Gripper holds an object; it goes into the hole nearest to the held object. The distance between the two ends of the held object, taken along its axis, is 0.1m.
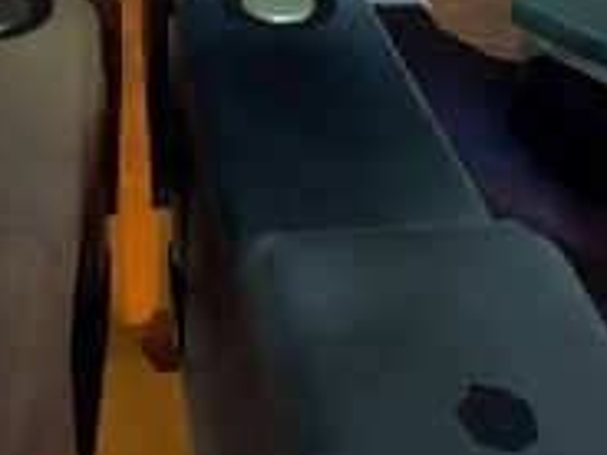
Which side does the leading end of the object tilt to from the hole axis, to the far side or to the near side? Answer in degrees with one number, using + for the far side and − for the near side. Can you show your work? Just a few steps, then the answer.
Leading end at (135, 308)
50 mm back along its center line: (132, 106)
If it were straight, that would be at (165, 98)
The difference has a component of 12.8 px to the near side
At about 5.7 px/mm, that's 12.8 / 5.7 = 2.2 mm
Its tail end leans asin(2.2 / 50) = 3° that way, so its leading end points to the far side
Answer: 3
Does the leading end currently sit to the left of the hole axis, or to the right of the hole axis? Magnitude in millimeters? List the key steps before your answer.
Leading end at (135, 308), hole at (170, 339)
Gap along the axis ≈ 12.0 mm
Pushed straight in, it lands at (130, 345)
Its miss has a component of 38.4 px left
Scale that way ≈ 5.87 px/mm
Offset = 38.4 / 5.87 = 6.5 mm
Answer: left, 6.5 mm
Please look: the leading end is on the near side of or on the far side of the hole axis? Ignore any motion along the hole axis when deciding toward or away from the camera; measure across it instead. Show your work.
Leading end at (135, 308), hole at (170, 339)
Gap along the axis ≈ 12.0 mm
Pushed straight in, it lands at (130, 345)
Its miss has a component of 14.3 px to the near side
Scale that way ≈ 5.25 px/mm
Offset = 14.3 / 5.25 = 2.7 mm
Answer: near side
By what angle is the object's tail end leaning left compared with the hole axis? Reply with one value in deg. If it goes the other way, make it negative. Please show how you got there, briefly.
Leading end at (135, 308)
50 mm back along its center line: (132, 106)
If it were straight, that would be at (165, 98)
The difference has a component of 30.9 px left
At about 7.81 px/mm, that's 30.9 / 7.81 = 4.0 mm
Its tail end leans asin(4.0 / 50) = 5° that way, so its leading end points right
Answer: 5
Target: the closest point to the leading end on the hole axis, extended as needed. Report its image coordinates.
(177, 301)
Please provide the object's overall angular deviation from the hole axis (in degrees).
5°
